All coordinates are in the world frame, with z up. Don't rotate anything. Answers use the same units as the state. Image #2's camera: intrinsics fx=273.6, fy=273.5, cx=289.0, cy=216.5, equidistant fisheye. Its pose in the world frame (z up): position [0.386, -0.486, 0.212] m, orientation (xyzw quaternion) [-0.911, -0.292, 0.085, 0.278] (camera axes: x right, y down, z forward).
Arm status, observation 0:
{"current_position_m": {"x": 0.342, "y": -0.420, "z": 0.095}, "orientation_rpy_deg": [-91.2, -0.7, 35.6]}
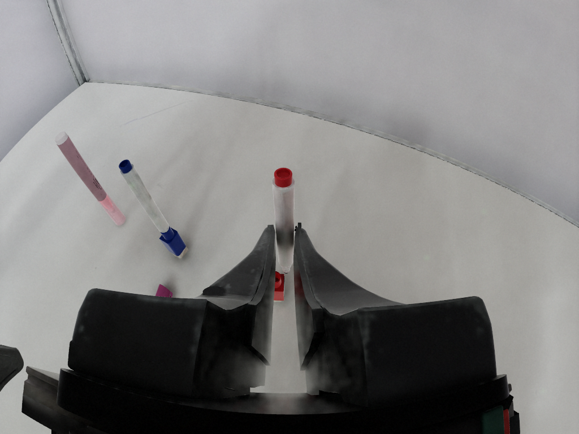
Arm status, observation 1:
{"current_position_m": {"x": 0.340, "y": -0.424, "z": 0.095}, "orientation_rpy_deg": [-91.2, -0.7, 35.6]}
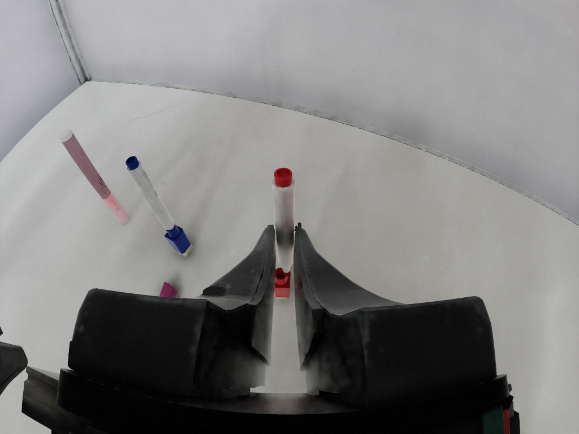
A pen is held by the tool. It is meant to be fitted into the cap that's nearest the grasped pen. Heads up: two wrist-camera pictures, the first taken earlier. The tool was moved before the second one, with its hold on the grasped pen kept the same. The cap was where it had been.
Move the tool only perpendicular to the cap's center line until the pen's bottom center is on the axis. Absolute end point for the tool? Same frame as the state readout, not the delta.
{"x": 0.337, "y": -0.427, "z": 0.095}

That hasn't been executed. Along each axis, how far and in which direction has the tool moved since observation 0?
{"x": -0.002, "y": -0.004, "z": 0.000}
